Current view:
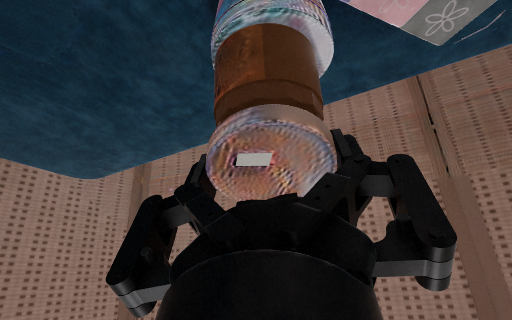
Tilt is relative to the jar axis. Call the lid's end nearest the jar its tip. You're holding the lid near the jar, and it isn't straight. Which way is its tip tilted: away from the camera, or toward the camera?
away

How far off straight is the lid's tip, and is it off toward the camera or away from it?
18°, away from the camera

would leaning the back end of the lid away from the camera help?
yes

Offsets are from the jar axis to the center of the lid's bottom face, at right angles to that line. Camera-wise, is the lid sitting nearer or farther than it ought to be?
nearer

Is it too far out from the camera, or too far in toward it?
Too far in toward the camera, 4.3 mm.
